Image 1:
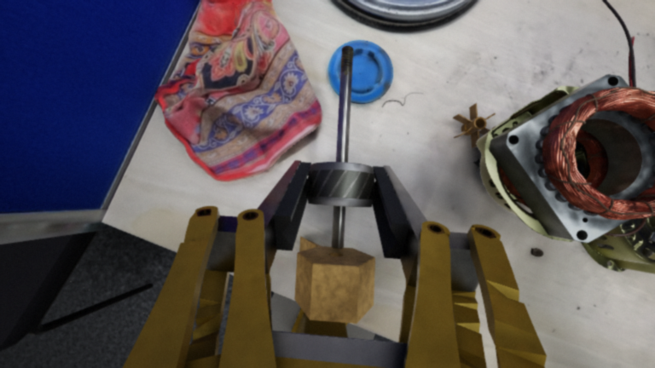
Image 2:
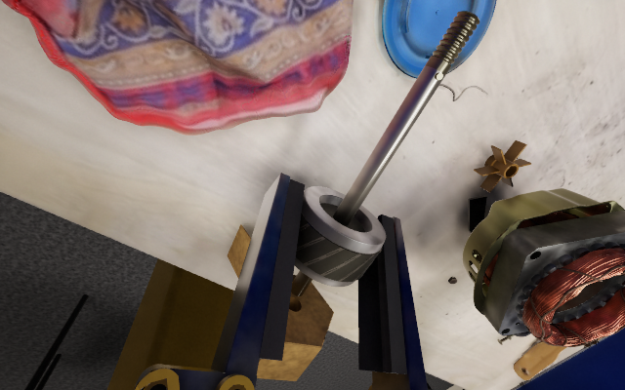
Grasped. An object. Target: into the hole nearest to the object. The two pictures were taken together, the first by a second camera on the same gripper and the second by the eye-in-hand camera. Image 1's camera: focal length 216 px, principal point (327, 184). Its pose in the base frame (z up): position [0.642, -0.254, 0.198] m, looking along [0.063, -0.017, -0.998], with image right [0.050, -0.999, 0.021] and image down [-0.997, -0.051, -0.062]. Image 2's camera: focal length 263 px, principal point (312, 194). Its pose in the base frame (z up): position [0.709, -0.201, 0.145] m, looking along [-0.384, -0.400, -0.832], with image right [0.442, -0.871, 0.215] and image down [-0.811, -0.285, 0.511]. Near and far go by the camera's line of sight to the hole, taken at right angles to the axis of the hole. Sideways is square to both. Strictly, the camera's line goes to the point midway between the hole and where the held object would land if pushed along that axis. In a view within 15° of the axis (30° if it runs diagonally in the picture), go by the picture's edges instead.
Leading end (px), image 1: (337, 247)
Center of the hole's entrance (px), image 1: (336, 254)
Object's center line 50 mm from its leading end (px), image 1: (341, 173)
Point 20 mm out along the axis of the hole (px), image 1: (337, 223)
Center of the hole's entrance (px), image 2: (293, 304)
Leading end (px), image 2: (296, 290)
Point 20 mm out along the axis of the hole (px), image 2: (310, 277)
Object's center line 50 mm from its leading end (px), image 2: (341, 219)
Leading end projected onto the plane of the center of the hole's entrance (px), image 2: (293, 294)
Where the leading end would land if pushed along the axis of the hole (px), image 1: (337, 252)
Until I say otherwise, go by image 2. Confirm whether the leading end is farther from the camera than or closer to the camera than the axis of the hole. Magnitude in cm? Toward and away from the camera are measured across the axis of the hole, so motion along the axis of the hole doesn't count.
Farther, 0.6 cm
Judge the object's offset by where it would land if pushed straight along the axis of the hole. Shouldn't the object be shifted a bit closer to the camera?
Yes
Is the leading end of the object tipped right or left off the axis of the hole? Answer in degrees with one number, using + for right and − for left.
0
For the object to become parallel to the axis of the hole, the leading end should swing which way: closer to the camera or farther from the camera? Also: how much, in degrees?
0 degrees
